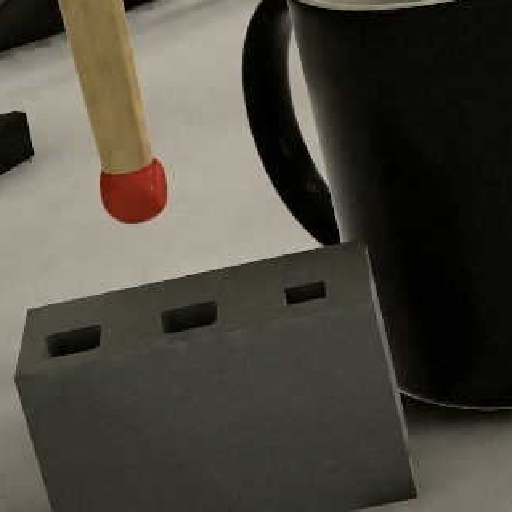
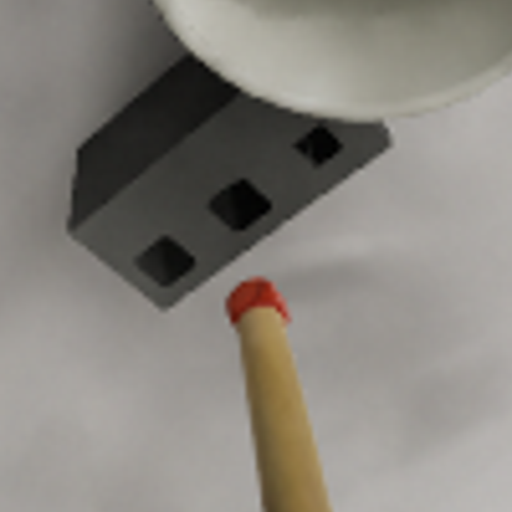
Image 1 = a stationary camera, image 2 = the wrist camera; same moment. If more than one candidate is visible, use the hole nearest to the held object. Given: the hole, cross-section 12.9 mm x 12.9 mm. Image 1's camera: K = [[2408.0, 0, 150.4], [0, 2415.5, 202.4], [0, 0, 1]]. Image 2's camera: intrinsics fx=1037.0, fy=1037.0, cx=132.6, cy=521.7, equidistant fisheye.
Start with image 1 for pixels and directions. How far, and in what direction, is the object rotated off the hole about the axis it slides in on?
11 degrees clockwise
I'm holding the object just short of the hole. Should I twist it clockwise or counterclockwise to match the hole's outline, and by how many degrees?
Counterclockwise, 11 degrees.
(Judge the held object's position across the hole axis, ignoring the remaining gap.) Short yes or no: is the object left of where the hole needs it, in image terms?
Yes
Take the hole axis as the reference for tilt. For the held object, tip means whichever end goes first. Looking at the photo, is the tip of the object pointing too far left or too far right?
It's pointing too far left.
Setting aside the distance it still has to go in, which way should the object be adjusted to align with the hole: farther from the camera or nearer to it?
Farther
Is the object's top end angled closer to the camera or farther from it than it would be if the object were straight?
It's angled closer to the camera.
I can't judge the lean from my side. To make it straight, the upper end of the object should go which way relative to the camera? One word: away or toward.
away
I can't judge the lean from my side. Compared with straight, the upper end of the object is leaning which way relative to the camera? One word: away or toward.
toward
